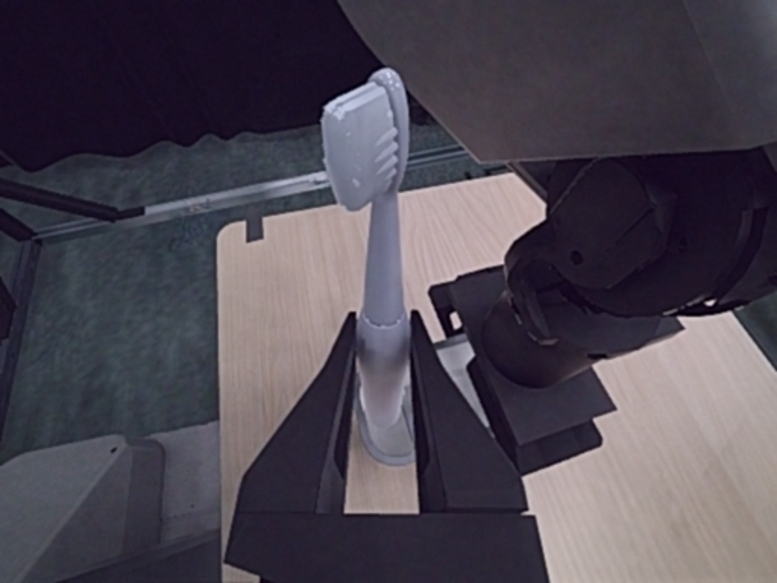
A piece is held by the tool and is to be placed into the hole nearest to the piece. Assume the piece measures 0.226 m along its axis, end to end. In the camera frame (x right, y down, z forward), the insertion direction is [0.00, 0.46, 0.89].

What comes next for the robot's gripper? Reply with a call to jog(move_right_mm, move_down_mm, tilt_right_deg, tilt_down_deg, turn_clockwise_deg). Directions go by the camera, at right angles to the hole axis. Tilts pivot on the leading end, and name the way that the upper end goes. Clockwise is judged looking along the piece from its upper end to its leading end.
jog(0.2, -1.8, -1, 5, 0)
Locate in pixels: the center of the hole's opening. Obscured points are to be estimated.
[383, 410]
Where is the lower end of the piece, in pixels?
[382, 410]
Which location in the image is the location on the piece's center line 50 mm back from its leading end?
[382, 389]
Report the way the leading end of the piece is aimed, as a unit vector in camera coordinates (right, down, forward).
[-0.02, 0.54, 0.84]
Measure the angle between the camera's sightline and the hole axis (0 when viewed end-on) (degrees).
9 degrees
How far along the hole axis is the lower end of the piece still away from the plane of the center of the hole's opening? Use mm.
Can't tell exactly from nearly end-on: roughly 0 to 17 mm. A side view would settle it.
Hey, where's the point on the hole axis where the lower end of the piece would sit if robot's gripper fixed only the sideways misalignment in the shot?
[383, 408]
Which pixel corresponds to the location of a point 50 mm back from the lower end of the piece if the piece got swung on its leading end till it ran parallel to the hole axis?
[381, 397]
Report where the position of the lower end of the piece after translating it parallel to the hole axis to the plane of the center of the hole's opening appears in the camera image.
[382, 413]
